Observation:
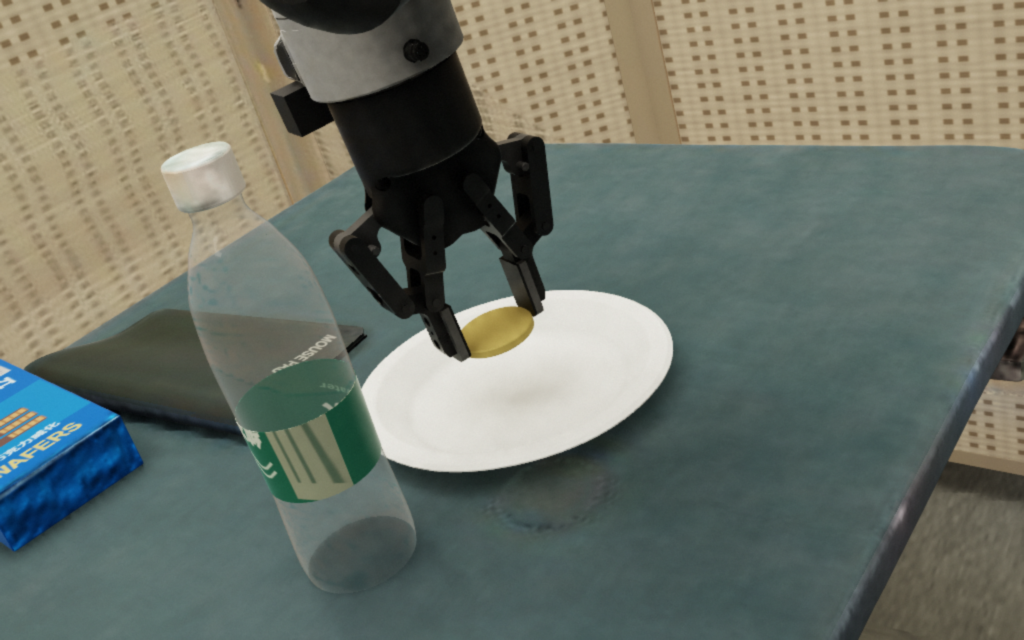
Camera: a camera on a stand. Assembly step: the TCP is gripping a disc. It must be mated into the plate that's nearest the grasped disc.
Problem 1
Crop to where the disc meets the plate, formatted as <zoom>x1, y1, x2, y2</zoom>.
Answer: <zoom>290, 100, 830, 640</zoom>
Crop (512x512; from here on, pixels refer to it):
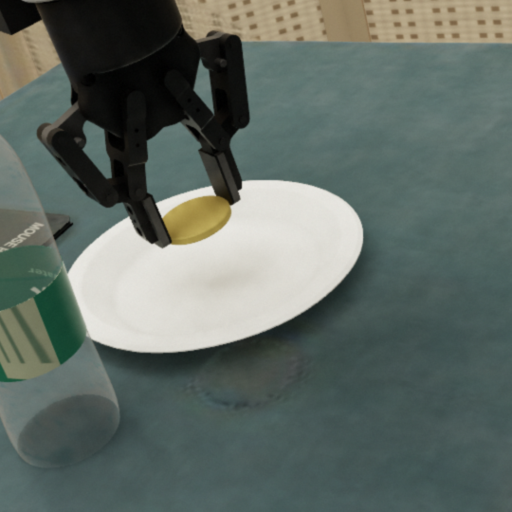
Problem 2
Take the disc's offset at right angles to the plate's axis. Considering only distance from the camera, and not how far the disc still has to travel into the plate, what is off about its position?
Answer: It is too close to the camera
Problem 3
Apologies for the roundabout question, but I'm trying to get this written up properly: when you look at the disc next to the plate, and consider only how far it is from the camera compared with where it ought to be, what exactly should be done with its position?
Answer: Move it farther from the camera
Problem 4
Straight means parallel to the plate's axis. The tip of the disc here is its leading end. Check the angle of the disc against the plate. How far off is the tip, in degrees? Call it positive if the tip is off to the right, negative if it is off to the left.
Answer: +6°
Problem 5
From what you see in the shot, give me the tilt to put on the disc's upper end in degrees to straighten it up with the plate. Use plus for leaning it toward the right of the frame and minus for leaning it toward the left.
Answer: 6°
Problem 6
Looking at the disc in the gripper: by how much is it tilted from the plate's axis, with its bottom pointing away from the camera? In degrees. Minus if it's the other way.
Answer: 0
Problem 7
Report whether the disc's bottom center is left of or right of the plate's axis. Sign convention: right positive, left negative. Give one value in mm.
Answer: -3
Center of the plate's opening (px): [209, 253]
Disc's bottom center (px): [196, 223]
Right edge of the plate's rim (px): [336, 216]
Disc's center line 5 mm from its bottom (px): [193, 217]
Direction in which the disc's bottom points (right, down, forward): [0.33, 0.83, 0.46]
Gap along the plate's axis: 28 mm
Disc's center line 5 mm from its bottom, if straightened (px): [194, 217]
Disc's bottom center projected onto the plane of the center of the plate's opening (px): [206, 260]
